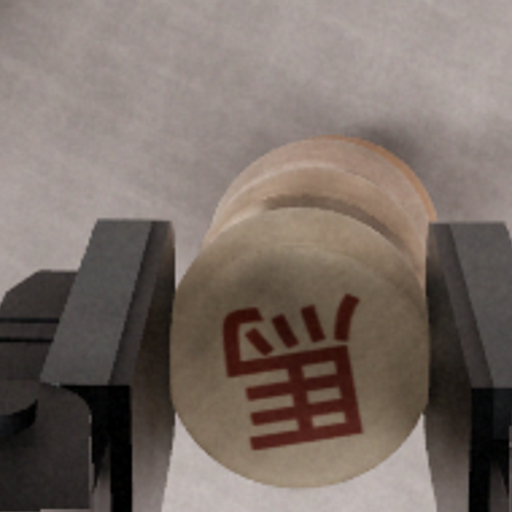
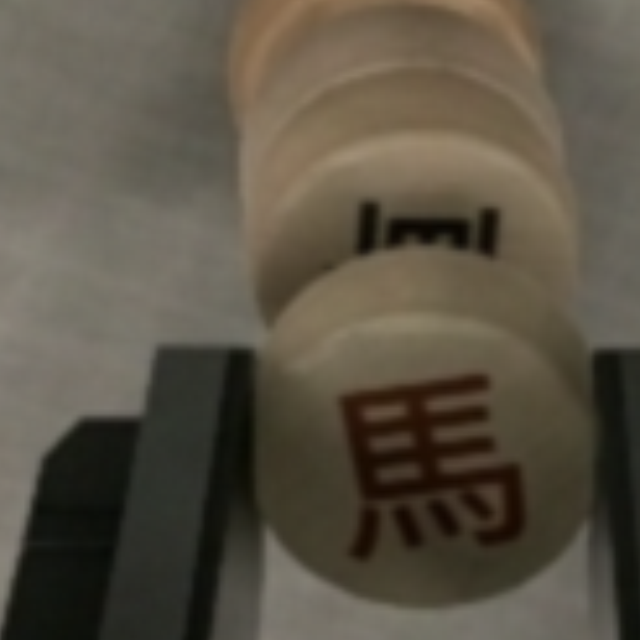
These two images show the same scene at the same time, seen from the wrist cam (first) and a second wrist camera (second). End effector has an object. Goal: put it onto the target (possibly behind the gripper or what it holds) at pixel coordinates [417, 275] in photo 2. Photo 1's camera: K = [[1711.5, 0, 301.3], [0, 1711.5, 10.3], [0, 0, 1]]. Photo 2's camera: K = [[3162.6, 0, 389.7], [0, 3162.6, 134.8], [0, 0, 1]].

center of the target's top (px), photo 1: (308, 306)
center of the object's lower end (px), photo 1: (300, 323)
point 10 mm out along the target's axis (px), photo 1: (297, 342)
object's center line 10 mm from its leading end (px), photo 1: (299, 369)
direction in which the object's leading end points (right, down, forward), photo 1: [0.00, -0.24, 0.97]
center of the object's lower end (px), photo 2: (426, 388)
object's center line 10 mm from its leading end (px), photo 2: (424, 466)
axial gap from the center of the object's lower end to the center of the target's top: 11.0 mm
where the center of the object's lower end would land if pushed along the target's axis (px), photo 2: (413, 301)
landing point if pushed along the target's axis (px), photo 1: (311, 284)
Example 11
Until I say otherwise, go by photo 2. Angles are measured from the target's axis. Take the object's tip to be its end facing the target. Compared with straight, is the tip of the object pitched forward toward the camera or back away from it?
The tip is pitched back away from the camera.
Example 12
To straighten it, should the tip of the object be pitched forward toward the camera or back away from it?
The tip should be pitched forward toward the camera.
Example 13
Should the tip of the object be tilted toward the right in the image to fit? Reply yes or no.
no
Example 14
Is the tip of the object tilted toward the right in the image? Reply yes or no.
yes
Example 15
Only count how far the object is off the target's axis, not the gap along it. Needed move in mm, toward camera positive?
2.3 mm
